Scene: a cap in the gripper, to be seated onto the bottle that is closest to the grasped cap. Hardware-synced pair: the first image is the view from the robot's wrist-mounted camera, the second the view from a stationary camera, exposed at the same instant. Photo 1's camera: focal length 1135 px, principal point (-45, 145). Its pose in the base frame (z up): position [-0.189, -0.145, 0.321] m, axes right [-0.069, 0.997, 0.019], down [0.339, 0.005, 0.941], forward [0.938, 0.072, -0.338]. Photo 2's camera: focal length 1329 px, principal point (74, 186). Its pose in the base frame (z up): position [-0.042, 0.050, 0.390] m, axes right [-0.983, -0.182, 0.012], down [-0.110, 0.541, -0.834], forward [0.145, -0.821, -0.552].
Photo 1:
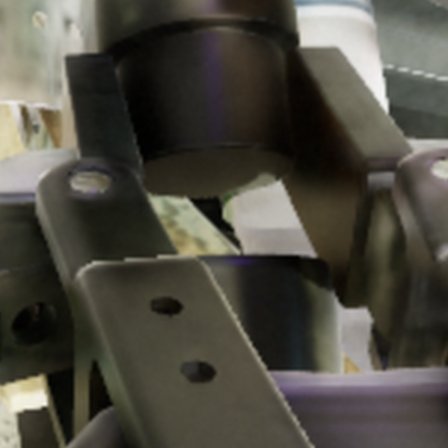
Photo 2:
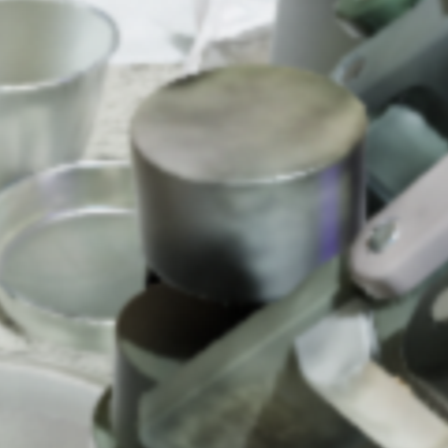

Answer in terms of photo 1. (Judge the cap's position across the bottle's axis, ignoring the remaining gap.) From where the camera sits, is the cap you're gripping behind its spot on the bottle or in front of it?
In front
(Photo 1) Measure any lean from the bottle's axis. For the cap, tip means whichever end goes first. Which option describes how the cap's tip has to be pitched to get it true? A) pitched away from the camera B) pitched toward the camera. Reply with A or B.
A
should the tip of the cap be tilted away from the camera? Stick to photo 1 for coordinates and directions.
yes
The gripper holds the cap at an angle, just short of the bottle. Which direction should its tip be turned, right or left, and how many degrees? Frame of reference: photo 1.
Left, 2 degrees
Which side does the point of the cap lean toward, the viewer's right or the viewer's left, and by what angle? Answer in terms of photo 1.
The viewer's right, 2°
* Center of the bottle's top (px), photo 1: (208, 174)
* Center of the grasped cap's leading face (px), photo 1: (218, 267)
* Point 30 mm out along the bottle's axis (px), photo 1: (229, 382)
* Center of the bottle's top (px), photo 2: (201, 330)
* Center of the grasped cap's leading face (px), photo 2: (250, 239)
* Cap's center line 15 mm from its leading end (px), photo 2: (247, 144)
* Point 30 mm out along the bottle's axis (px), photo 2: (216, 149)
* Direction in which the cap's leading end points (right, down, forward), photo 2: [0.10, 0.84, 0.53]
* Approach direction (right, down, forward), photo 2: [-0.01, 0.83, 0.55]
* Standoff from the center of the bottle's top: 15.2 mm
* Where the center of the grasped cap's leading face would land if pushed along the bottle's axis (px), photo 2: (241, 327)
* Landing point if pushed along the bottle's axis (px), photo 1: (207, 162)
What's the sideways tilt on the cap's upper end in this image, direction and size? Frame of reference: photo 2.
Left, 7°
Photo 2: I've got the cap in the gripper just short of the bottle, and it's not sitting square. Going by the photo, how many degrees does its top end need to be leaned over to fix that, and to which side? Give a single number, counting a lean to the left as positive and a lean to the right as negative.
-7°
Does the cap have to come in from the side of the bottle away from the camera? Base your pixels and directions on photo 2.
Yes
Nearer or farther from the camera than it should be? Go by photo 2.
farther
